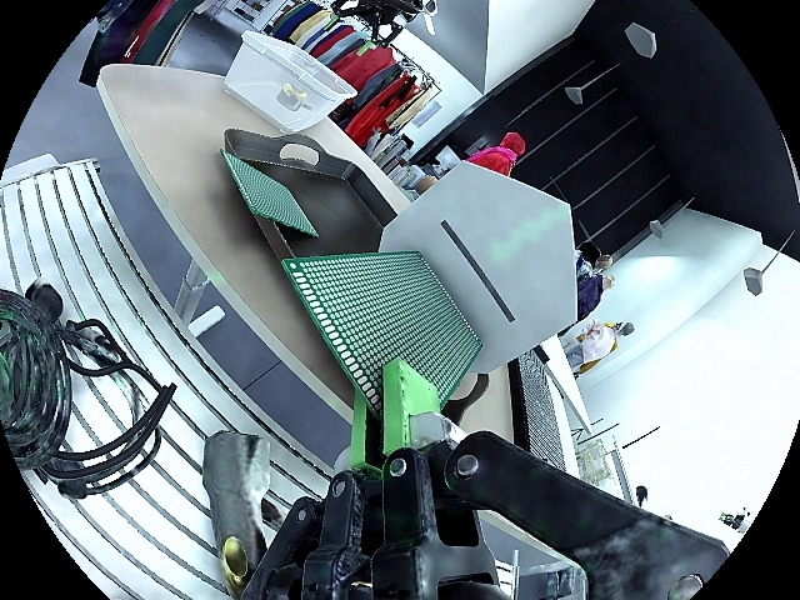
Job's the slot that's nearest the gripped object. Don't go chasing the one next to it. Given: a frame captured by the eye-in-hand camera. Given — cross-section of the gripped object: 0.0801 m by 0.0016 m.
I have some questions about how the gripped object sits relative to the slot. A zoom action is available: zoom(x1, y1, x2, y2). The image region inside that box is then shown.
zoom(320, 170, 580, 430)
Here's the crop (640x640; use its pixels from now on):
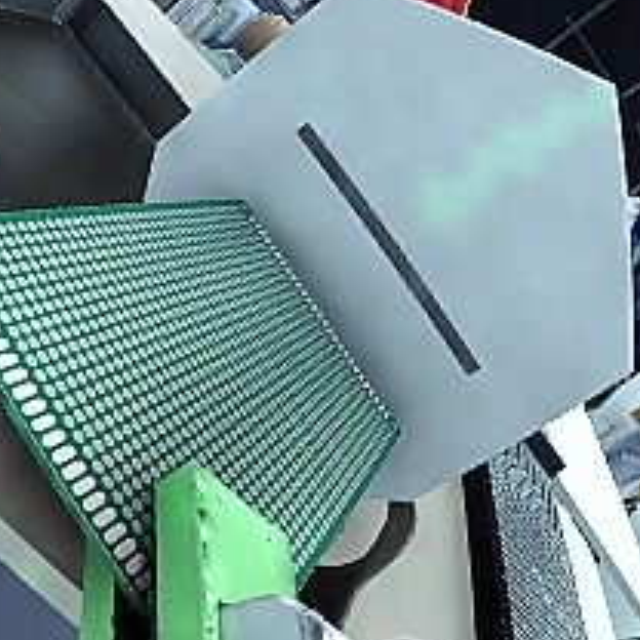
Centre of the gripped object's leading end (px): (321, 315)
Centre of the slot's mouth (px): (390, 248)
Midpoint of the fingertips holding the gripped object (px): (187, 530)
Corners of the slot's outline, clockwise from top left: (295, 132), (307, 122), (481, 368), (467, 376)
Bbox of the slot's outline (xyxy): [295, 122, 481, 376]
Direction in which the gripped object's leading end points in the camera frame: [0.46, -0.17, 0.87]
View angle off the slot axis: 11 degrees
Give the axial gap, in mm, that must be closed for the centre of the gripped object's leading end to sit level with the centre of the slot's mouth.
Can't tell exactly from nearly end-on: about 0 to 16 mm. A look from the side would help.
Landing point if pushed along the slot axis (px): (324, 312)
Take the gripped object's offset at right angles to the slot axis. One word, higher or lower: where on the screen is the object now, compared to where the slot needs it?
lower
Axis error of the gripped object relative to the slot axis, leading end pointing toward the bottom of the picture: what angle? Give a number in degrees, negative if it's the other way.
2
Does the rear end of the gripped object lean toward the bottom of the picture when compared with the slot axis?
No
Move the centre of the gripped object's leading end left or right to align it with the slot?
Right
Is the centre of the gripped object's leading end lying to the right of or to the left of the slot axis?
Left
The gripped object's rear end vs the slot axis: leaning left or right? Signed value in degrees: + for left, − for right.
4
